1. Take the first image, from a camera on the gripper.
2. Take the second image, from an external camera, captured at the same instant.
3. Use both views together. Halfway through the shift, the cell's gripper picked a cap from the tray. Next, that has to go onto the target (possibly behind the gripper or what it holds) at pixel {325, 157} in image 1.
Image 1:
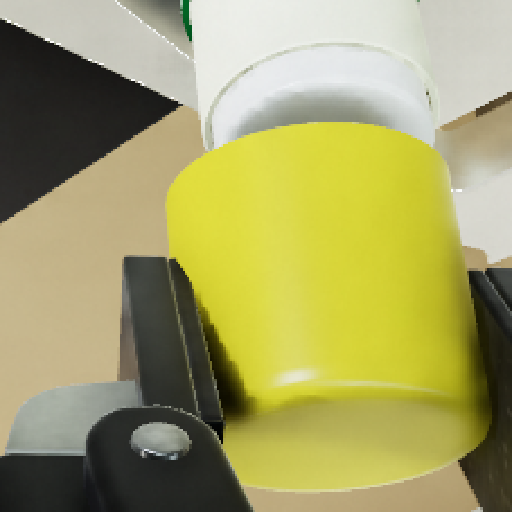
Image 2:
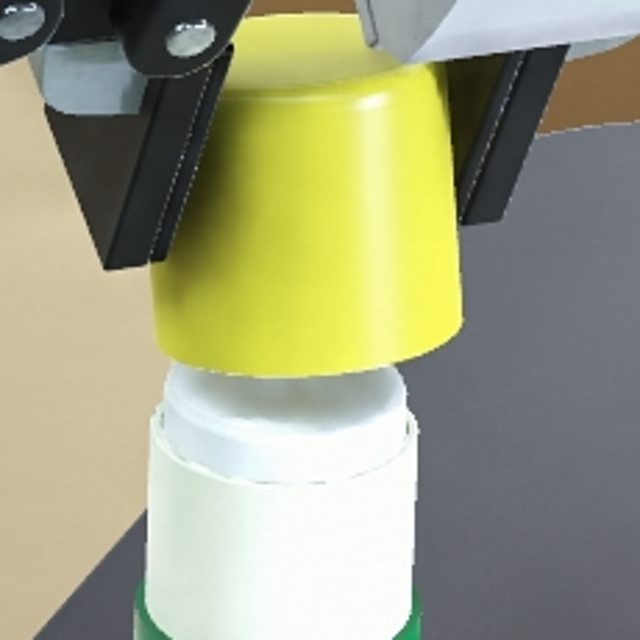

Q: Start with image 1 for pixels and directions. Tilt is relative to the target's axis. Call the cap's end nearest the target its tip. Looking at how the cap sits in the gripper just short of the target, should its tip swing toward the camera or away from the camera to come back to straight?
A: Its tip should swing 10° away from the camera.

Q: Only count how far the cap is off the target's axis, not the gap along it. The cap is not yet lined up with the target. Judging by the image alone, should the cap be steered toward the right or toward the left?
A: Toward the right

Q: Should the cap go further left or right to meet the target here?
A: right
